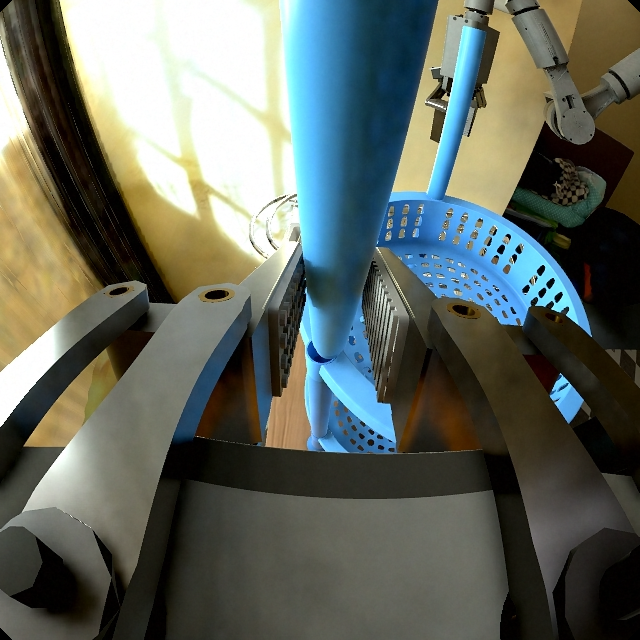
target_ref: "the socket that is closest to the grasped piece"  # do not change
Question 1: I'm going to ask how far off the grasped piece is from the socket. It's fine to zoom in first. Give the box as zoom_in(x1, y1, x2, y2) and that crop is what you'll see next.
zoom_in(280, 260, 390, 370)
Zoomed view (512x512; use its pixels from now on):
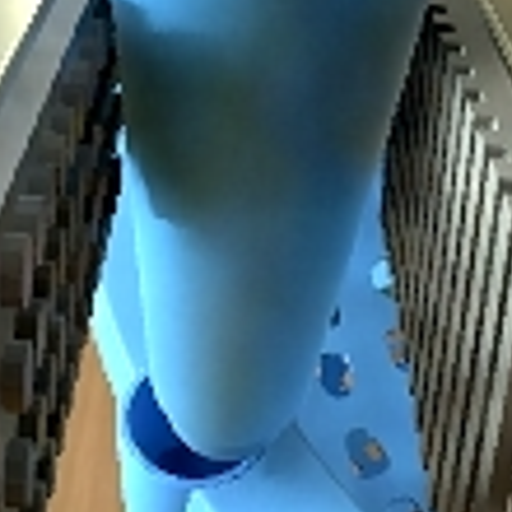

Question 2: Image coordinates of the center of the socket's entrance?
(195, 417)

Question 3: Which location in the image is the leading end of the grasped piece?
(228, 402)

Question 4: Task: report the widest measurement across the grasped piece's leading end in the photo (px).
121 px

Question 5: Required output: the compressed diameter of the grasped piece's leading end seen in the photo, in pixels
116 px

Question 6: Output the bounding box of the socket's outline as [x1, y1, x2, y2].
[128, 360, 262, 477]

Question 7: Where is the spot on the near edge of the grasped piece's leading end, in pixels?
(225, 461)

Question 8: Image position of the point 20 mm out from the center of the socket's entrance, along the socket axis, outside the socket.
(197, 345)

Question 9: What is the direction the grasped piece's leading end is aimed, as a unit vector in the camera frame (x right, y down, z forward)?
[0.00, 0.33, 0.94]

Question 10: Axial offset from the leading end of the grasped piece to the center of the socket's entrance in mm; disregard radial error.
4.4 mm

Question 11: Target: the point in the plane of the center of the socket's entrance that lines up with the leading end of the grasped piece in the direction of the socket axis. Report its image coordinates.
(226, 417)

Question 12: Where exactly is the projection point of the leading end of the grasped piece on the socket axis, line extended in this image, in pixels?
(196, 402)

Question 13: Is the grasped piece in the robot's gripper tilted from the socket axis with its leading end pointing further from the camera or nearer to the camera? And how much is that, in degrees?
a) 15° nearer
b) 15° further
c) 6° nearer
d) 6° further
b

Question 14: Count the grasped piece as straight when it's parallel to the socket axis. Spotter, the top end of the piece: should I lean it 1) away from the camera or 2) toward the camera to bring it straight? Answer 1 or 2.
1

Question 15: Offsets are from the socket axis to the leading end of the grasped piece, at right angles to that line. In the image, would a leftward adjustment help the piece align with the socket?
Yes

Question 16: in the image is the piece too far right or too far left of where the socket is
too far right
